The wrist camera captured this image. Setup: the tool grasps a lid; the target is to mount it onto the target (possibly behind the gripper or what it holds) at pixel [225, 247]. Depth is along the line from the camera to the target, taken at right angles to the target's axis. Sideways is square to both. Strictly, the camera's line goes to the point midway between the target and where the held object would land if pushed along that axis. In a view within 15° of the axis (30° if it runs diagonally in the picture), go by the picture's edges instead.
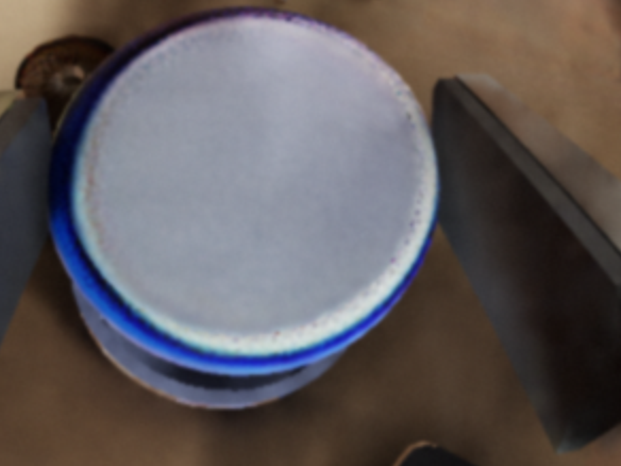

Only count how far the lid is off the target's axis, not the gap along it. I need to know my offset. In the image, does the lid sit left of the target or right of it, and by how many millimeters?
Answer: Left of it, 1.2 mm
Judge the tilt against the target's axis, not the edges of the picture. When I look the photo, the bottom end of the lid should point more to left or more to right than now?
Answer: left
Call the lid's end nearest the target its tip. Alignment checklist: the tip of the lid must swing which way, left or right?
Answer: left
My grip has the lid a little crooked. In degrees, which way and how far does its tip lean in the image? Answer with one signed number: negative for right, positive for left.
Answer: -10°
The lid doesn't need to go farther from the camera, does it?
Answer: No, it doesn't.
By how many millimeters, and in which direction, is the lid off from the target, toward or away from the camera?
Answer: 2.4 mm away from the camera
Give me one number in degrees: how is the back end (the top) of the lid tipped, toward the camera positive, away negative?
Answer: +4°
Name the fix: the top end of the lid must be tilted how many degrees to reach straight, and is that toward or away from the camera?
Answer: 4 degrees away from the camera
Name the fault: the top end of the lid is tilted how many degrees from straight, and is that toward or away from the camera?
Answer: 4 degrees toward the camera
